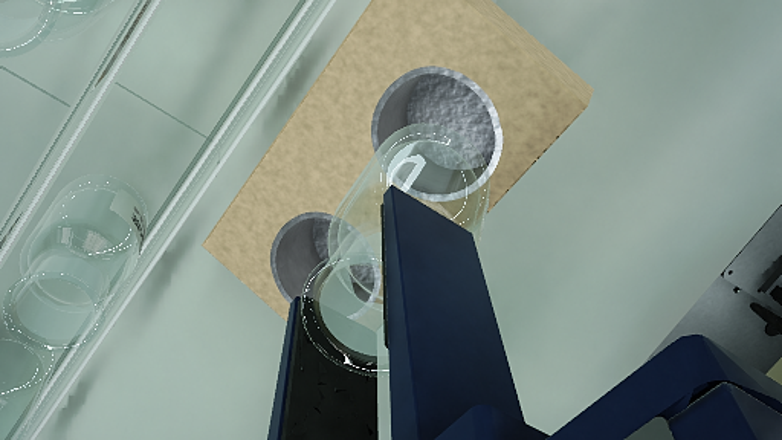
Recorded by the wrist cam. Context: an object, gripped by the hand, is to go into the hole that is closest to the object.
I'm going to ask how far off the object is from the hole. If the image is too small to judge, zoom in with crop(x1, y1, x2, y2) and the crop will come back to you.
crop(170, 0, 590, 420)
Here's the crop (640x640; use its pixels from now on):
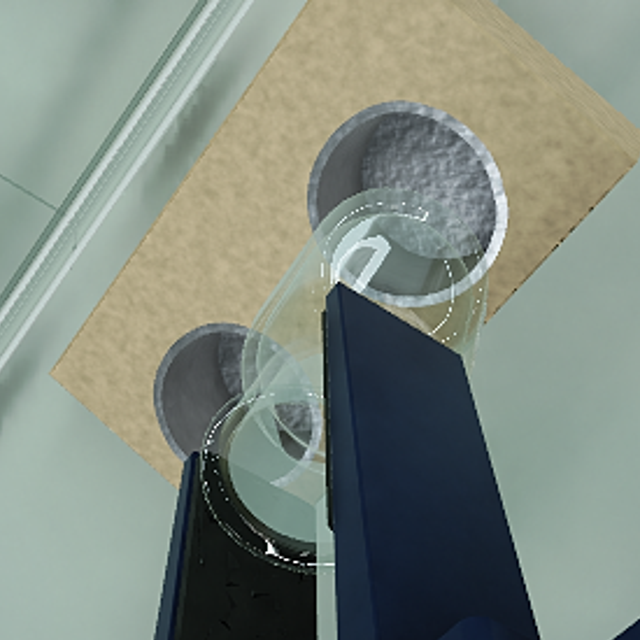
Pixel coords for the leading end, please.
x=396, y=275
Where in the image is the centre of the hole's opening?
x=403, y=206
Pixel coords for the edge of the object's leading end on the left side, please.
x=305, y=270
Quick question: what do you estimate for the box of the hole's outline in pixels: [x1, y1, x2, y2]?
[316, 112, 495, 296]
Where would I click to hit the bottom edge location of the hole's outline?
x=401, y=296
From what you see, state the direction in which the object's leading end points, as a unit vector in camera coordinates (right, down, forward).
[0.22, -0.43, 0.88]
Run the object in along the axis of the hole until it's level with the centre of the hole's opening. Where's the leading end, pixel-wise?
x=410, y=261
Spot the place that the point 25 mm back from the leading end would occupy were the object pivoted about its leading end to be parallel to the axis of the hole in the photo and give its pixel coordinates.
x=365, y=305
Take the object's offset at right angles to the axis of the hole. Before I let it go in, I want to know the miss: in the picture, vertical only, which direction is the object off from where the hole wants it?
Down
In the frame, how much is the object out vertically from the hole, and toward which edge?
13 mm, toward the bottom edge
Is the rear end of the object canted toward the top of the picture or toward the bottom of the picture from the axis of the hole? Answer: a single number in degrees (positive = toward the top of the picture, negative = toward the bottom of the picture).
-7
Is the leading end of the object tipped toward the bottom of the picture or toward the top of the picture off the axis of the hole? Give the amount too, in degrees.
7 degrees up
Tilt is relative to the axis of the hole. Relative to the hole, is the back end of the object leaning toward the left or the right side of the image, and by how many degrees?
Toward the right side, 6 degrees
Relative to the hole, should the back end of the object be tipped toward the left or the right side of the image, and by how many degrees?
Toward the left side, 6 degrees
